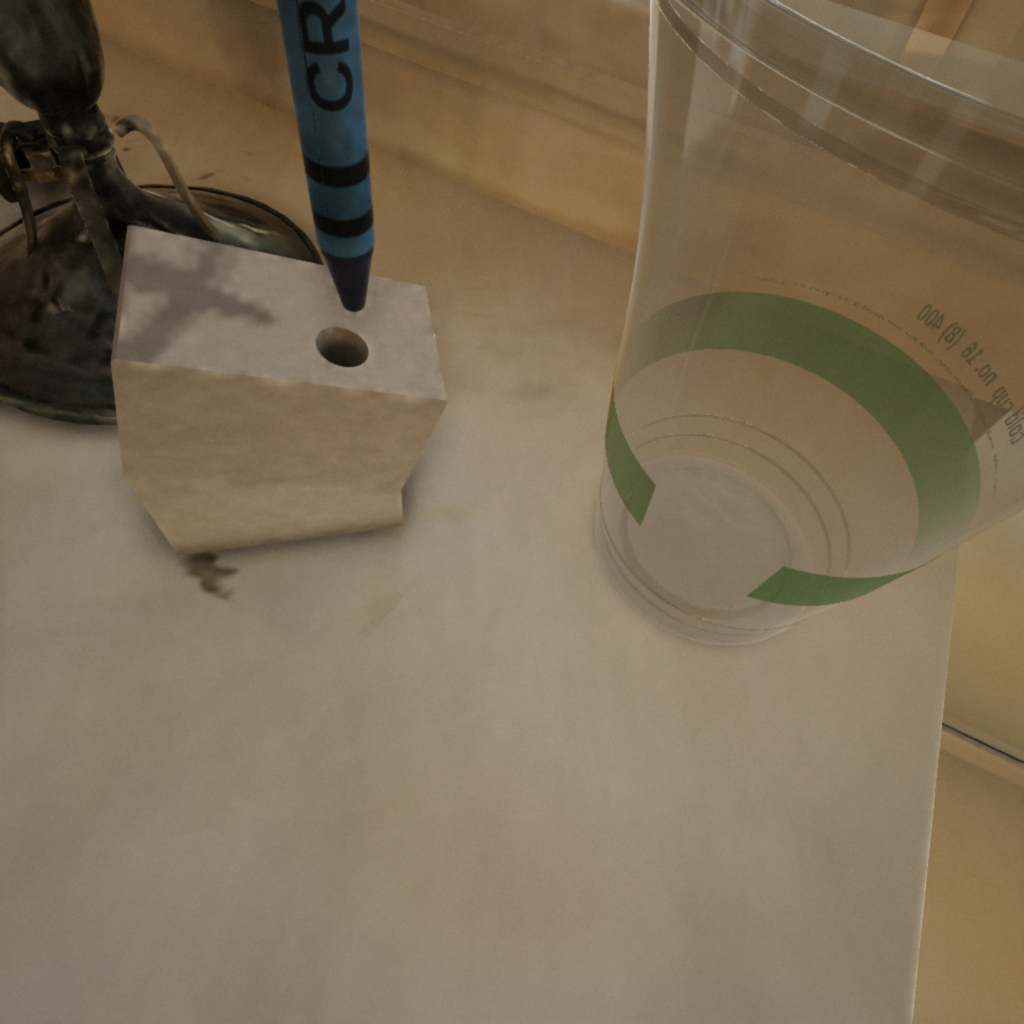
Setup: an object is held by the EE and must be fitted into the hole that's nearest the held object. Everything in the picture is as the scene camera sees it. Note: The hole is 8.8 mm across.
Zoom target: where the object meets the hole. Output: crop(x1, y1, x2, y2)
crop(160, 130, 520, 490)
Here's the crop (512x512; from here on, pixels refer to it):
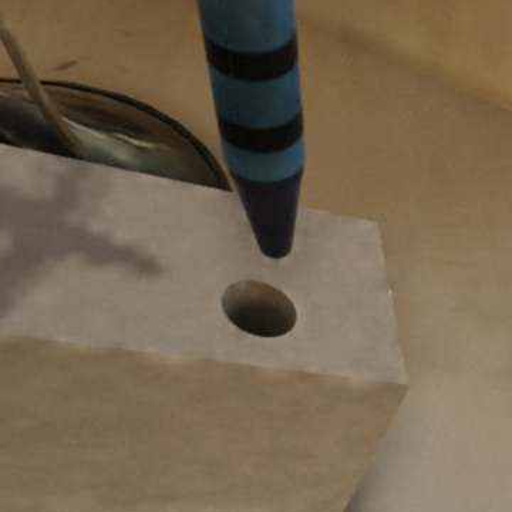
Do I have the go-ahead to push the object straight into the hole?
Not yet. Tilt the object's back end 16° to the right and 6° away from the viewer, pivoting on its leading end. Then push it straight in.
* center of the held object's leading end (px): [276, 249]
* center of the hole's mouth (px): [259, 308]
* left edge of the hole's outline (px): [222, 295]
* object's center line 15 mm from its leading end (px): [261, 130]
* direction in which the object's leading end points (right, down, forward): [-0.13, 0.46, 0.88]
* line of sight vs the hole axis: 46°
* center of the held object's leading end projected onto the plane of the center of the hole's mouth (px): [258, 310]
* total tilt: 18°
